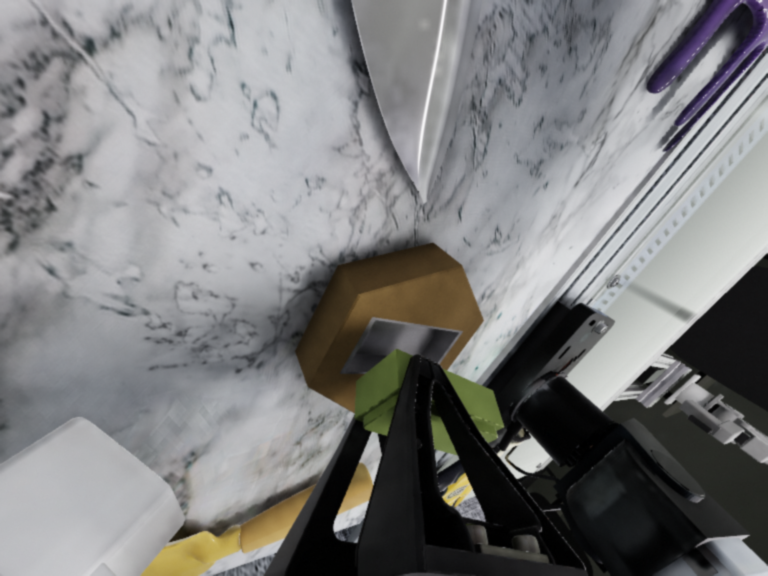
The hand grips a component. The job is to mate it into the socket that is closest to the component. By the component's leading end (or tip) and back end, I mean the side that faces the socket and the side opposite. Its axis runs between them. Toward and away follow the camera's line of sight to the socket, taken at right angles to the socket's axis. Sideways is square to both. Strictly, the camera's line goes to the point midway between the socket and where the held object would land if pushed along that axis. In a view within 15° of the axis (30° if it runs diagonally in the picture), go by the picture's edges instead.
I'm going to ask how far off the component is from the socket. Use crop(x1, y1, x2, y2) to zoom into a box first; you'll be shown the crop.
crop(290, 260, 560, 530)
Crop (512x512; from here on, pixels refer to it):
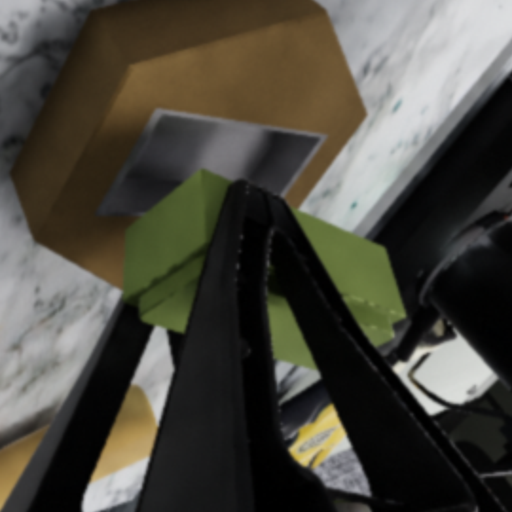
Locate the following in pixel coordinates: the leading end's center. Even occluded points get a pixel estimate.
(259, 238)
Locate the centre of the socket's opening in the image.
(222, 171)
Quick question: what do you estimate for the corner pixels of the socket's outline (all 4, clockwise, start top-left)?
(162, 113), (321, 137), (266, 214), (104, 211)
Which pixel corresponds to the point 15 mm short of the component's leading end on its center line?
(267, 294)
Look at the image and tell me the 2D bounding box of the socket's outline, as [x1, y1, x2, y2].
[104, 113, 321, 214]
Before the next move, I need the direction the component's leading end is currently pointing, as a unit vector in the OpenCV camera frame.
[-0.03, -0.68, 0.74]
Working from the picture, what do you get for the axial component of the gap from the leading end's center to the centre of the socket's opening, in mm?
23.3
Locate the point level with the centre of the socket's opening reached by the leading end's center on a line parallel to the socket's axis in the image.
(215, 176)
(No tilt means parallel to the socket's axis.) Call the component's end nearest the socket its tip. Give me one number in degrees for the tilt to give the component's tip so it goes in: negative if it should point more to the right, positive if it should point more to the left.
+25°
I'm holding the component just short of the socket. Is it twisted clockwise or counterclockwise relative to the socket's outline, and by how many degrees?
Clockwise, 4 degrees.
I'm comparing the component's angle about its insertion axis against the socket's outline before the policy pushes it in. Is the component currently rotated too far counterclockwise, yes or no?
No.
